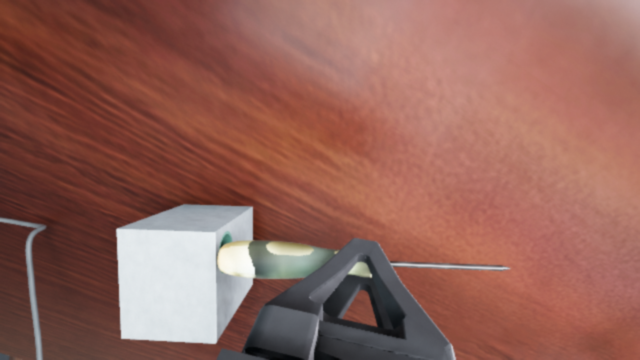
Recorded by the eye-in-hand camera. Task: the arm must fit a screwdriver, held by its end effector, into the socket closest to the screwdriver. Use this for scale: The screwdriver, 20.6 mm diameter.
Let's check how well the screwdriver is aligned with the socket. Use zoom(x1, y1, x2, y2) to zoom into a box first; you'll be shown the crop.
zoom(140, 150, 340, 350)
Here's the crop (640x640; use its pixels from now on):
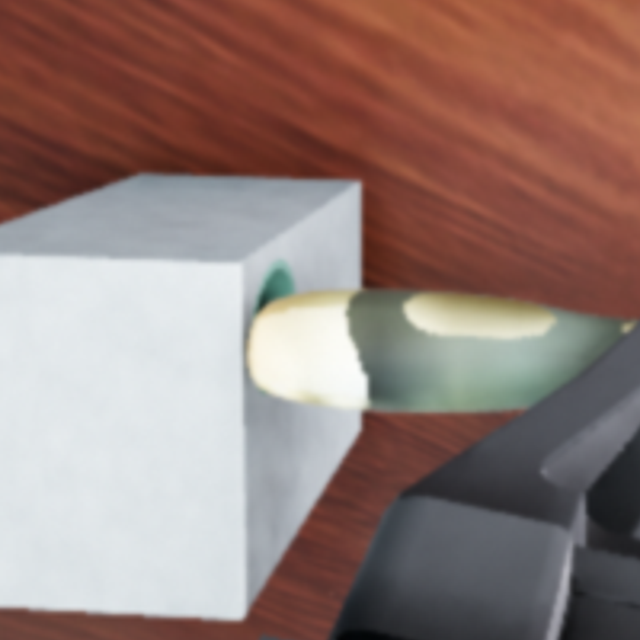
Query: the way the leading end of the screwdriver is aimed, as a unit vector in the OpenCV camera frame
[-1.00, -0.02, 0.04]
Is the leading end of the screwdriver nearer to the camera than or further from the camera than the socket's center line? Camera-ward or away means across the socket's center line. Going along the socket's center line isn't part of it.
nearer
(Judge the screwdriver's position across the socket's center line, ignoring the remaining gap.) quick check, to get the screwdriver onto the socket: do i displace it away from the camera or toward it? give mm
away from the camera, 12.8 mm
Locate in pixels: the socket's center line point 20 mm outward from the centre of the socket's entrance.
(380, 330)
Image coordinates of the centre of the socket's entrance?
(275, 326)
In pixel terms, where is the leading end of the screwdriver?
(254, 344)
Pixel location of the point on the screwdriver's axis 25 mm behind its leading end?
(396, 349)
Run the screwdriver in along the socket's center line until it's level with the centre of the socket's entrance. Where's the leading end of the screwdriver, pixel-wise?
(248, 344)
